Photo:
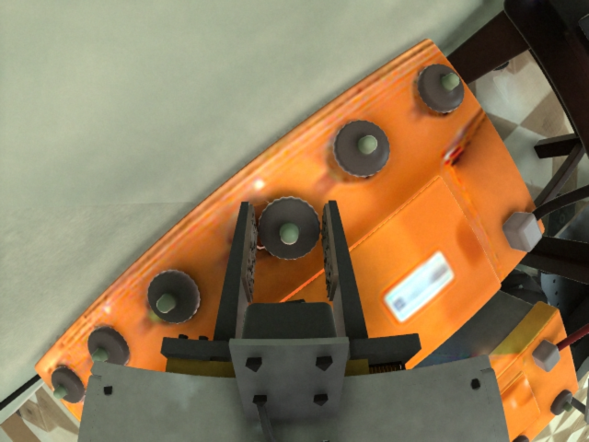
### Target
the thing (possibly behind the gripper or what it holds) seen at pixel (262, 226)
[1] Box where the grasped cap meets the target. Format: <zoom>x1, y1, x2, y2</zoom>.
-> <zoom>190, 140, 370, 320</zoom>
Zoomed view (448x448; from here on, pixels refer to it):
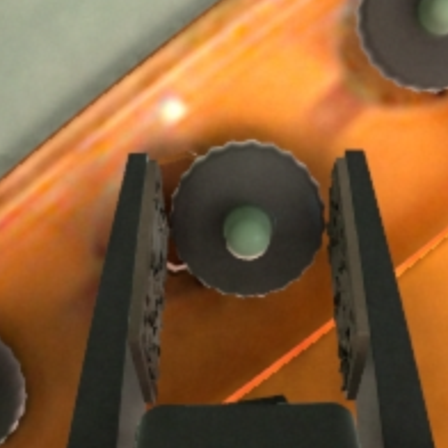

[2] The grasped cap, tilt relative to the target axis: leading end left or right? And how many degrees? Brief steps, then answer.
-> Leading end at [247, 215]
20 mm back along its center line: [247, 235]
If it were straight, that would be at [249, 223]
The difference has a component of 1.7 px left
At about 4.82 px/mm, that's 1.7 / 4.82 = 0.4 mm
Its rear end leans asin(0.4 / 20) = 1° that way, so its leading end points right
=> Right, 1°

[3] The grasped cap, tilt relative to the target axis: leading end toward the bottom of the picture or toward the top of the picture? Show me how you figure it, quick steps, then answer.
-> Leading end at [247, 215]
20 mm back along its center line: [247, 235]
If it were straight, that would be at [249, 223]
The difference has a component of 11.6 px toward the bottom of the picture
At about 4.79 px/mm, that's 11.6 / 4.79 = 2.4 mm
Its rear end leans asin(2.4 / 20) = 7° that way, so its leading end points toward the top of the picture
=> Up

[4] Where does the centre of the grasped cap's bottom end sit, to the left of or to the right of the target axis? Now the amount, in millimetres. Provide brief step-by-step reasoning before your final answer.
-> Leading end at [247, 215], target at [180, 214]
Gap along the axis ≈ 3.7 mm
Pushed straight on, it lands at [247, 213]
Its miss has a component of 67.4 px right
Scale that way ≈ 4.18 px/mm
Offset = 67.4 / 4.18 = 16.1 mm
=> Right, 16.1 mm
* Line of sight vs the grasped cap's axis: 12°
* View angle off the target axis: 7°
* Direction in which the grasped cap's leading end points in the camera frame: [-0.02, -0.19, 0.98]
